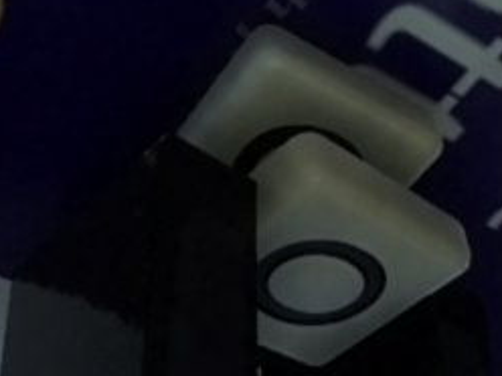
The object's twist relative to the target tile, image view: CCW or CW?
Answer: CW
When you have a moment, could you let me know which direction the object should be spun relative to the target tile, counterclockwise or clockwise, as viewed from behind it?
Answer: Counterclockwise
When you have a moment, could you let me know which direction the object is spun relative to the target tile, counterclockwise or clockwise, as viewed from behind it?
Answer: Clockwise
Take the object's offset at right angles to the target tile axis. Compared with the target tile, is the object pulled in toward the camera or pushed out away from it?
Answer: Pushed out
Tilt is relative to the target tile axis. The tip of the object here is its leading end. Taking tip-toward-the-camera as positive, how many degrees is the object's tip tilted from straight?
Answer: 6 degrees
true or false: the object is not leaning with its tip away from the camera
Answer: true
